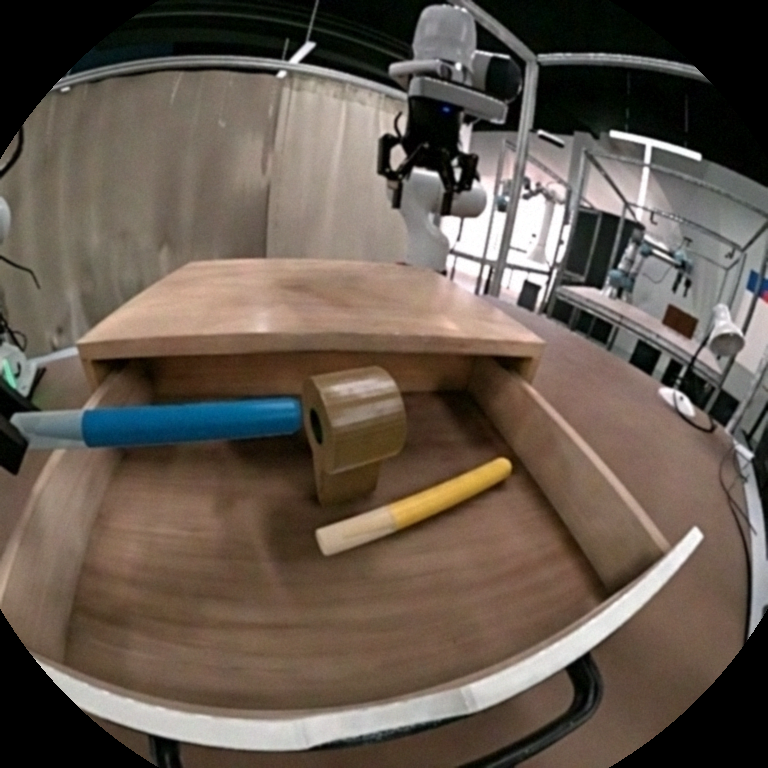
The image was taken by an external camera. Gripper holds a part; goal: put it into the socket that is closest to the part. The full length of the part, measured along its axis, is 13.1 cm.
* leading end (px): (298, 414)
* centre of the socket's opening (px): (315, 426)
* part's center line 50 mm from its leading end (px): (180, 423)
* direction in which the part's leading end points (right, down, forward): [0.84, -0.04, 0.54]
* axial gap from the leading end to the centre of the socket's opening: 9.2 mm
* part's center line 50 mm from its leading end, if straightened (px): (184, 437)
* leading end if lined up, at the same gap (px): (297, 430)
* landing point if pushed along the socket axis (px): (318, 410)
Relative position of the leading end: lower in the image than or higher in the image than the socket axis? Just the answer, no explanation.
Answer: higher
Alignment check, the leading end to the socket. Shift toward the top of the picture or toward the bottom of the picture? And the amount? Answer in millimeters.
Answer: down, 6.8 mm
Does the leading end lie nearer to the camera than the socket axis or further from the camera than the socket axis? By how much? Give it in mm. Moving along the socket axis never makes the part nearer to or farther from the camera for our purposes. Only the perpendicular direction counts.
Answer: nearer, 10.8 mm
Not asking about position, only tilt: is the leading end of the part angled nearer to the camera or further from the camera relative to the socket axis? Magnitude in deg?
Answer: further, 4.5°
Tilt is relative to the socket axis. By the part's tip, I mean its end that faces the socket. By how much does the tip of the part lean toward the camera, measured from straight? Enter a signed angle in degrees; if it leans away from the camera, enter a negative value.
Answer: -4.5°
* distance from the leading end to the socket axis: 12.8 mm
